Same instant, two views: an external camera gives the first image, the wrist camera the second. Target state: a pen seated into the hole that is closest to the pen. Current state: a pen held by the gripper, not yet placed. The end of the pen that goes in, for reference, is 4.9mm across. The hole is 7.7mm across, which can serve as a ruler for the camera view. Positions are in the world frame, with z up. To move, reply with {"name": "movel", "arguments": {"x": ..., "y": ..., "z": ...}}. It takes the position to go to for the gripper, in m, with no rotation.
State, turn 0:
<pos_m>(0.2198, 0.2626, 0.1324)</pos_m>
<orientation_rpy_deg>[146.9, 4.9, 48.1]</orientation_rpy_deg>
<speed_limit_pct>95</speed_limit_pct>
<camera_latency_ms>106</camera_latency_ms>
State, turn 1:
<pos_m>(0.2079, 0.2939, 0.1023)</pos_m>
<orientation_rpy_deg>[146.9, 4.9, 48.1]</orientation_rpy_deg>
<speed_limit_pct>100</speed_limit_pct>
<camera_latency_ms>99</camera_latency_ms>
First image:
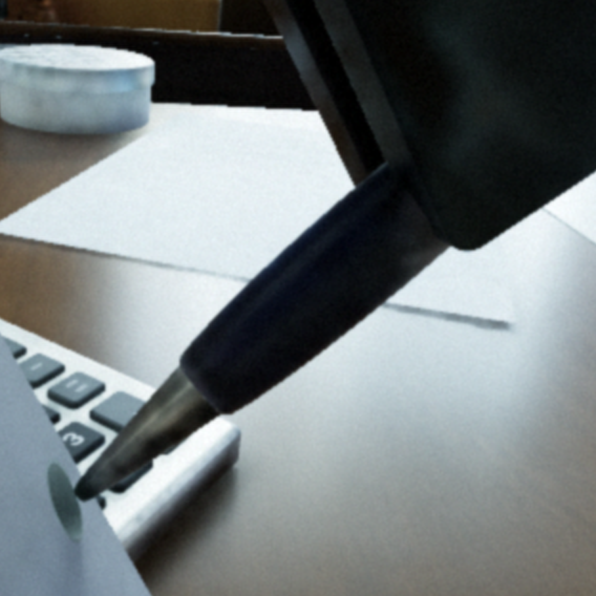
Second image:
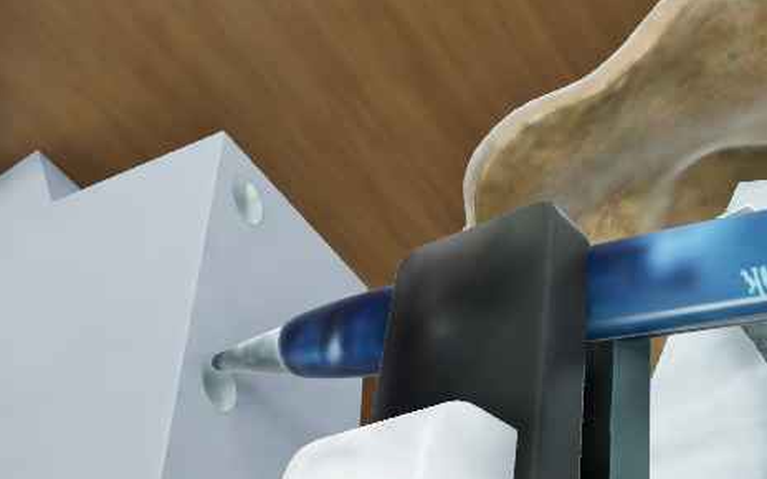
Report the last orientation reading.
[146.9, 4.9, 48.1]
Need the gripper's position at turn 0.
(0.2198, 0.2626, 0.1324)
